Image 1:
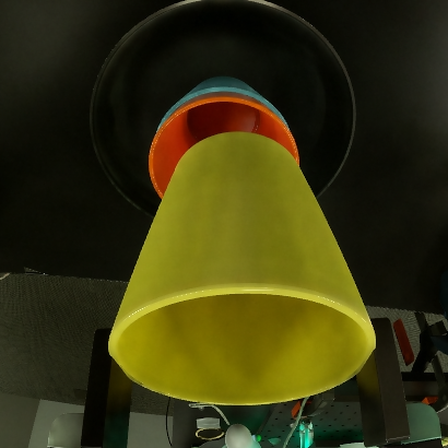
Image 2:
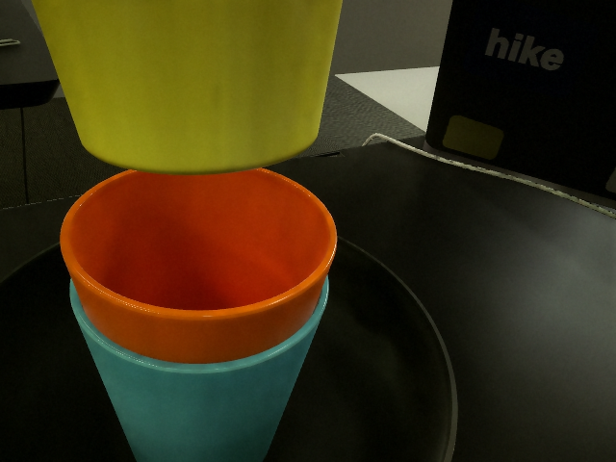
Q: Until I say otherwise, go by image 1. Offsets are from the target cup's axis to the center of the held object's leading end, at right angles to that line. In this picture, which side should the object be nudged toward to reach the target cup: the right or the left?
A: It should be nudged toward the left.
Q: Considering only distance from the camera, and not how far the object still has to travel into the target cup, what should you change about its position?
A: Move it farther from the camera
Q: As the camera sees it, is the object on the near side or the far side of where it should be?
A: the near side
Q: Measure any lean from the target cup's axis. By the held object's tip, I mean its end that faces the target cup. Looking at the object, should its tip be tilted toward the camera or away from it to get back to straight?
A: away
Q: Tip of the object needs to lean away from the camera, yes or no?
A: Yes
